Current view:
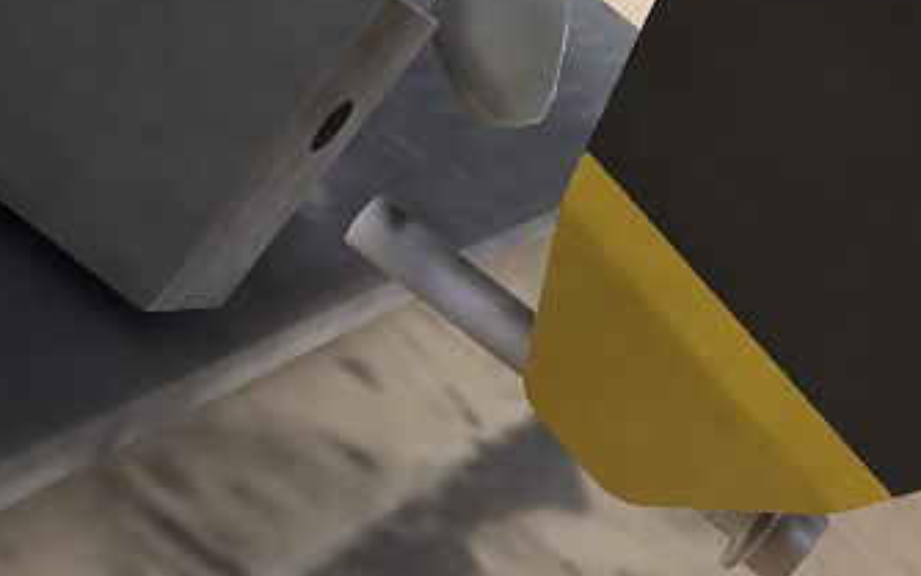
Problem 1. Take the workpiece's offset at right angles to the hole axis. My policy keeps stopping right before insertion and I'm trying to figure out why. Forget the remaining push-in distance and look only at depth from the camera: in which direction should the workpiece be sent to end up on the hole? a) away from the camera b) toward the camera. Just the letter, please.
a
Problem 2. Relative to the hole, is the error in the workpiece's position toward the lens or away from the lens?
Toward the lens
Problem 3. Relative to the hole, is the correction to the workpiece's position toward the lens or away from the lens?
Away from the lens
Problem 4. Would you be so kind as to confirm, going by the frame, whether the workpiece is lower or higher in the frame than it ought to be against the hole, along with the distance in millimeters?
Lower, 5 mm
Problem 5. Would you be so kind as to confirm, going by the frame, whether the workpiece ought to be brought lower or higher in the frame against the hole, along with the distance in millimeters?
Higher, 5 mm
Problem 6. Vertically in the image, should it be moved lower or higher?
Higher
